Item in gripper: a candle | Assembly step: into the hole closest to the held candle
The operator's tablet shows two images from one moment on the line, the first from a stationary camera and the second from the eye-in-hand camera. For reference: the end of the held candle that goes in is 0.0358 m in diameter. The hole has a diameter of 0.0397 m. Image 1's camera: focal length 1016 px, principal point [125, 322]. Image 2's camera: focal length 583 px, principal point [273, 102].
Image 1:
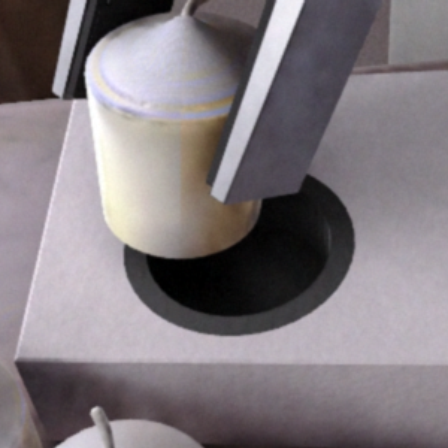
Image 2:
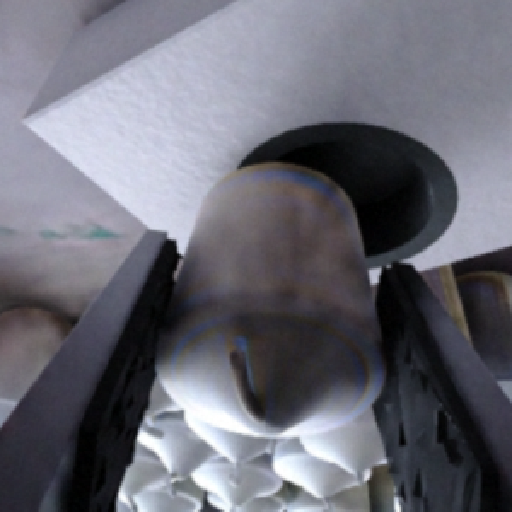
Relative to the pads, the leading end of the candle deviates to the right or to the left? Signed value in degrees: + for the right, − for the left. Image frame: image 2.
0

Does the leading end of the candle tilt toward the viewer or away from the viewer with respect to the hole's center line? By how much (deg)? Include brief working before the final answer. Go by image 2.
If it were straight, the candle would be seen about 52° from end-on
It's seen about 43° from end-on
Its tail end leans 52 - 43 = 9° toward the viewer, so its leading end points away from the viewer
=> Away, 9 degrees

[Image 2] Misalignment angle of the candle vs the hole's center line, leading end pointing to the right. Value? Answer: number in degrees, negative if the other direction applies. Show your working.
Leading end at [277, 219]
30 mm back along its center line: [270, 338]
If it were straight, that would be at [266, 353]
The difference has a component of 4.9 px to the right
At about 5.64 px/mm, that's 4.9 / 5.64 = 0.9 mm
Its tail end leans asin(0.9 / 30) = 2° that way, so its leading end points to the left
=> -2

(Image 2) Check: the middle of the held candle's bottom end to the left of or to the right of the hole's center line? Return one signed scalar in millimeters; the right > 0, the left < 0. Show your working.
Leading end at [277, 219], hole at [341, 205]
Gap along the axis ≈ 3.6 mm
Pushed straight in, it lands at [278, 206]
Its miss has a component of 62.3 px to the left
Scale that way ≈ 4.53 px/mm
Offset = 62.3 / 4.53 = 13.8 mm
=> -13.8

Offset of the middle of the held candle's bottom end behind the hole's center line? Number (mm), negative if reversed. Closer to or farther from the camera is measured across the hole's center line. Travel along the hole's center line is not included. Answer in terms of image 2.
+1.2

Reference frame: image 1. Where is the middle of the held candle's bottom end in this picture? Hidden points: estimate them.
[181, 211]

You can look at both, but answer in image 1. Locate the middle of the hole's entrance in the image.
[237, 242]

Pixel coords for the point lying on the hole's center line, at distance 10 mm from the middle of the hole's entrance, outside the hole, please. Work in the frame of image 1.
[233, 211]

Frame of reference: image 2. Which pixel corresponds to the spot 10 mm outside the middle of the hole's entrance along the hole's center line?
[341, 243]

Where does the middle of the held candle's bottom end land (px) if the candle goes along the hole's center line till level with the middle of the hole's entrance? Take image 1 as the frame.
[183, 222]

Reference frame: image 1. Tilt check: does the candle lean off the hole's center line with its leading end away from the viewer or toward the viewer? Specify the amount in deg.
Toward, 5 degrees

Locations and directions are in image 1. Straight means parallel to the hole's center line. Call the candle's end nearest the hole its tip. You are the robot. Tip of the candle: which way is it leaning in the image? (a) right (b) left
b
